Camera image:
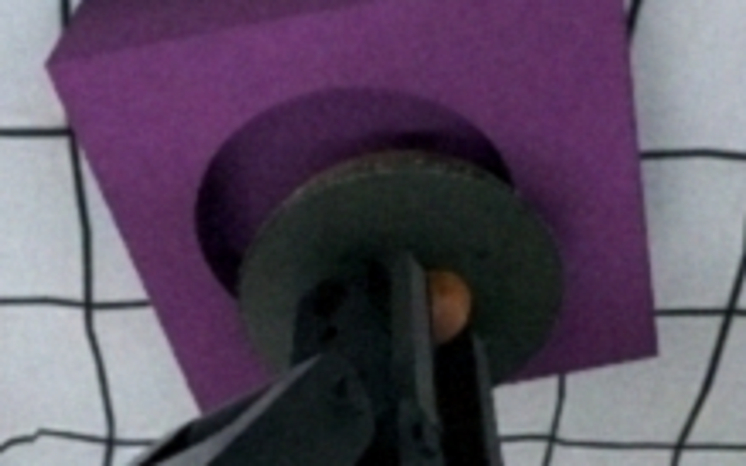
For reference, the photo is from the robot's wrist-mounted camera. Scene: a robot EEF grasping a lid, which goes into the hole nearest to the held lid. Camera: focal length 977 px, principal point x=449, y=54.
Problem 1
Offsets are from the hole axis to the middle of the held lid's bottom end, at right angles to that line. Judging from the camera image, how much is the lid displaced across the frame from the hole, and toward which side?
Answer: 7.9 mm toward the right
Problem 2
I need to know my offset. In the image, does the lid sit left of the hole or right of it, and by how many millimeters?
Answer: Right of it, 7.9 mm
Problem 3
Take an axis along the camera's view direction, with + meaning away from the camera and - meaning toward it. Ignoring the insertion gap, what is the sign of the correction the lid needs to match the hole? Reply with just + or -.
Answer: -
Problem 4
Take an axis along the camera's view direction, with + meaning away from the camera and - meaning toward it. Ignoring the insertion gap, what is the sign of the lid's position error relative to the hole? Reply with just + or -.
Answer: +
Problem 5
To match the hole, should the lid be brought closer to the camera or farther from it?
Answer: Closer
